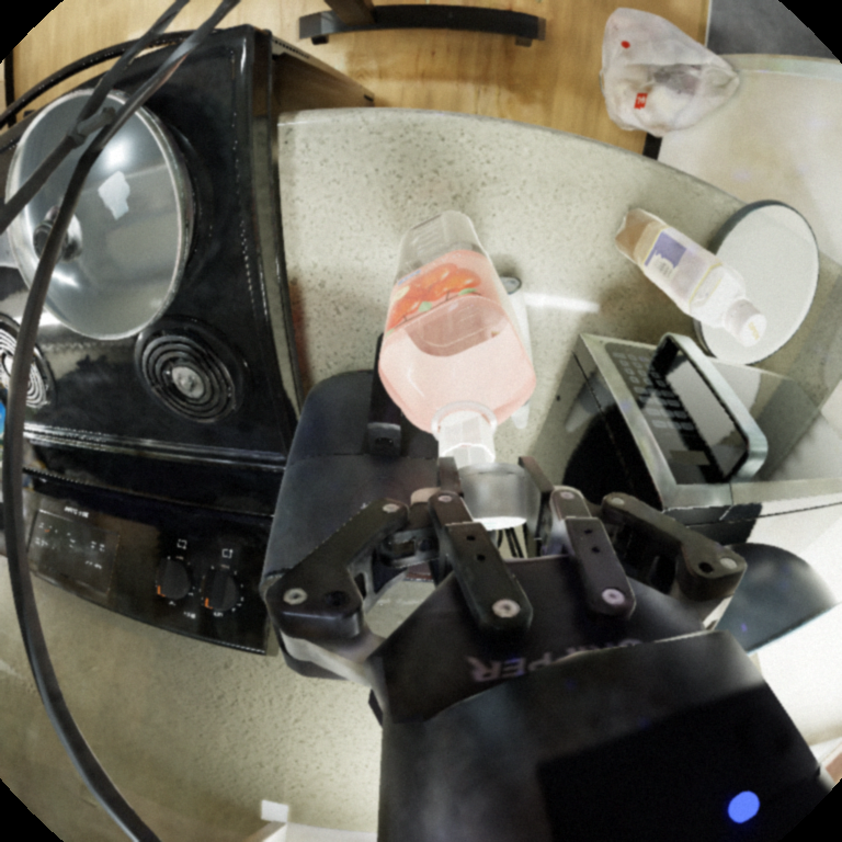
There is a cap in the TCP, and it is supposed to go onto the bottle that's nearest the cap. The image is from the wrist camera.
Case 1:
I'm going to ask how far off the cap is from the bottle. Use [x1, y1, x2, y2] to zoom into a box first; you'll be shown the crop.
[390, 380, 550, 540]
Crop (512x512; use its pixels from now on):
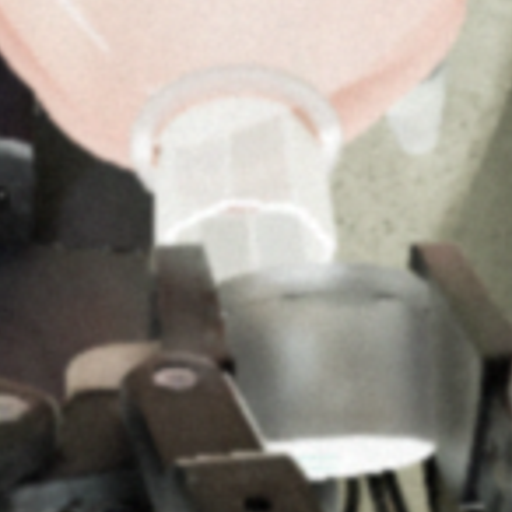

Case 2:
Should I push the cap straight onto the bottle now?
Not yet. Swing the cap's back end 2.6 degrees right and 20.4 degrees to the near side, pivoting on its leading end. Shift the cap 9.1 mm left and 0.7 mm to the far side. Then push it straight on.
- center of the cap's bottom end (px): (314, 296)
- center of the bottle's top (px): (245, 259)
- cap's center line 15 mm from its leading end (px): (321, 403)
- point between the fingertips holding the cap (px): (301, 306)
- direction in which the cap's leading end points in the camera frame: [0.00, -0.90, 0.43]
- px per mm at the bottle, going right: 7.0
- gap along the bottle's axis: 8.5 mm
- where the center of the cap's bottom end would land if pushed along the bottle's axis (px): (308, 249)
